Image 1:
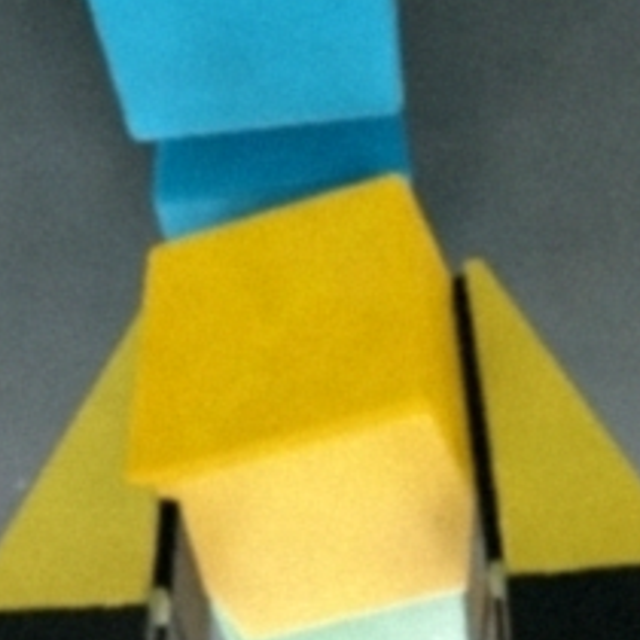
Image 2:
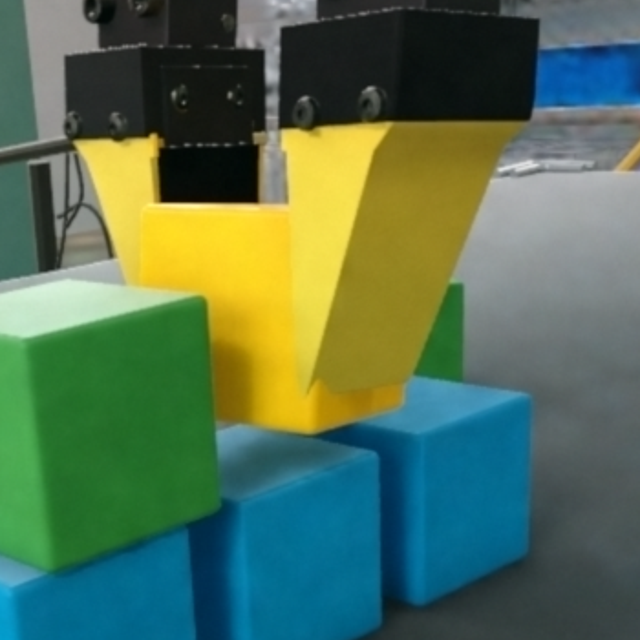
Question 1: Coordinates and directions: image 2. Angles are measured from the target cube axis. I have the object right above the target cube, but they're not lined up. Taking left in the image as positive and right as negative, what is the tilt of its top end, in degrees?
-6°
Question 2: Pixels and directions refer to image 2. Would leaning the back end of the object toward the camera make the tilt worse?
No
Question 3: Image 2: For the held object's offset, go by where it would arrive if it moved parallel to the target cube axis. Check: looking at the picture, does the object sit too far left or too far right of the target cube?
Too far right
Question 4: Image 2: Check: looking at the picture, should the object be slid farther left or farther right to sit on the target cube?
Farther left
